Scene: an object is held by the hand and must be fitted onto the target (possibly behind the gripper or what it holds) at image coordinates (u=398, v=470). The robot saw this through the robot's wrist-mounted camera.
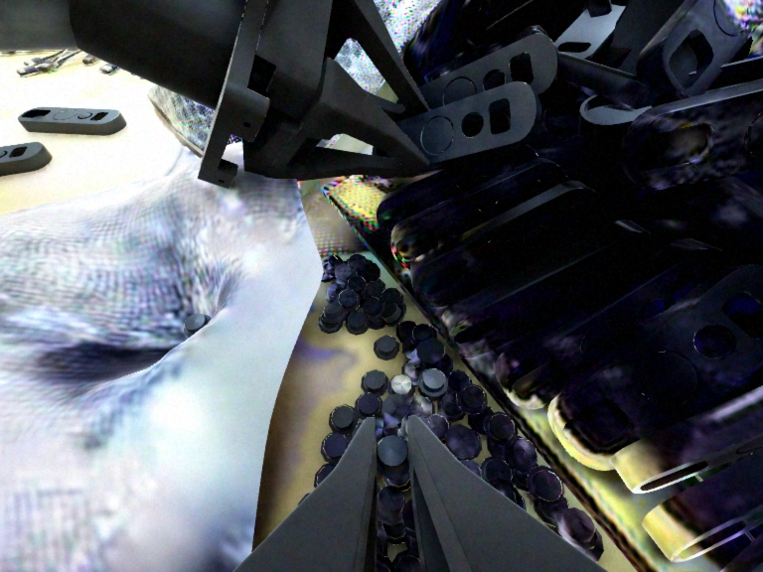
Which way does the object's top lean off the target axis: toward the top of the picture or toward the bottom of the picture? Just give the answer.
up
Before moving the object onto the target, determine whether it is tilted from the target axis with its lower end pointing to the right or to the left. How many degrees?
1° left
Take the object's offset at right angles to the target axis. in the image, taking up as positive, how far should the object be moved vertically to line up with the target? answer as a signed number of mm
+1.7 mm
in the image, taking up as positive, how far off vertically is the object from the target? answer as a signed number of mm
-1.7 mm
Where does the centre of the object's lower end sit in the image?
(392, 457)
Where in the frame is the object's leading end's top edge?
(391, 437)
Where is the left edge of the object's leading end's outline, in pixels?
(371, 457)
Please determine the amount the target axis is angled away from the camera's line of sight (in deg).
11
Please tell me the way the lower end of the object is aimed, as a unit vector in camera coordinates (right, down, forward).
[0.00, 0.76, 0.66]
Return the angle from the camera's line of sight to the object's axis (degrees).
23
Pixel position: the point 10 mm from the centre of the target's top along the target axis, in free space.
(399, 464)
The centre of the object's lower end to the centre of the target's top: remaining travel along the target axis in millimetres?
Hard to tell when looking along the axis: about 16 to 32 mm. A side view would settle it.
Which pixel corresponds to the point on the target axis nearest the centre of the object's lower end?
(400, 451)
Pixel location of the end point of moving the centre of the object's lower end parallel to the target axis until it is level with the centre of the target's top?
(391, 475)
